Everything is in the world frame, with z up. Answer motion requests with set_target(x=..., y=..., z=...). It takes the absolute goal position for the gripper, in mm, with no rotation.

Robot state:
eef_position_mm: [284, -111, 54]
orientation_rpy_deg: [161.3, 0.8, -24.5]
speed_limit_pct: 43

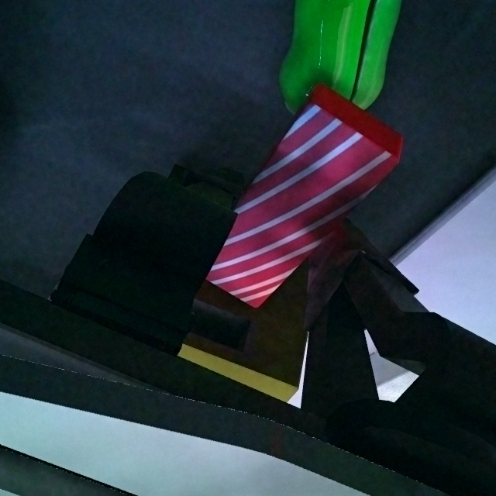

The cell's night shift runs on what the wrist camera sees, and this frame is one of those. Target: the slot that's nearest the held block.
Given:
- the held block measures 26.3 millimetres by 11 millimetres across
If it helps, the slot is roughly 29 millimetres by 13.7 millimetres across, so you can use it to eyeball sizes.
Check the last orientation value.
[161.3, 0.8, -24.5]

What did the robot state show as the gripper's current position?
[284, -111, 54]

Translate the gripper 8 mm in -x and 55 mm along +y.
set_target(x=276, y=-56, z=54)
